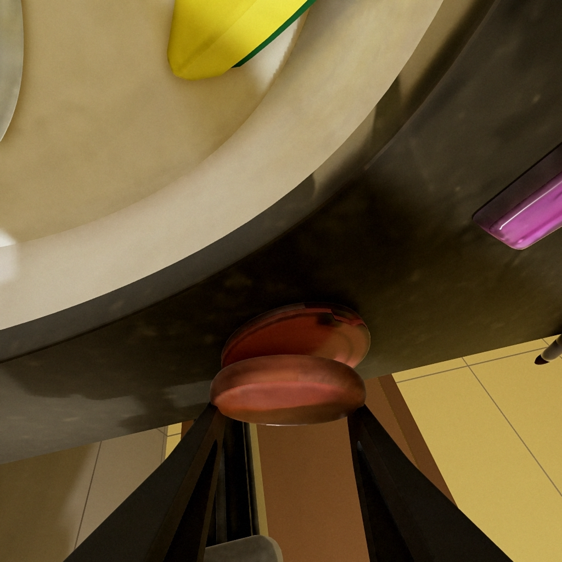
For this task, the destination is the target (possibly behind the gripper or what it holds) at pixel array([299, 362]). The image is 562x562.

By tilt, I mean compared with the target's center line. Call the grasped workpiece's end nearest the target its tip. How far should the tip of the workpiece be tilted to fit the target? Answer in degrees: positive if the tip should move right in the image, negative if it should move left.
-12°
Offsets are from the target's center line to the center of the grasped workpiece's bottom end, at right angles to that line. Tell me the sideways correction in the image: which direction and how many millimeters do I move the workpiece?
Right, 6.5 mm
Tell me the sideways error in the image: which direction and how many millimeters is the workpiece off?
Left, 6.5 mm
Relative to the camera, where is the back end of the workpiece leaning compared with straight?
Away from the camera
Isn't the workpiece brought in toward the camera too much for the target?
Yes
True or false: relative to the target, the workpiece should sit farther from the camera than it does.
True
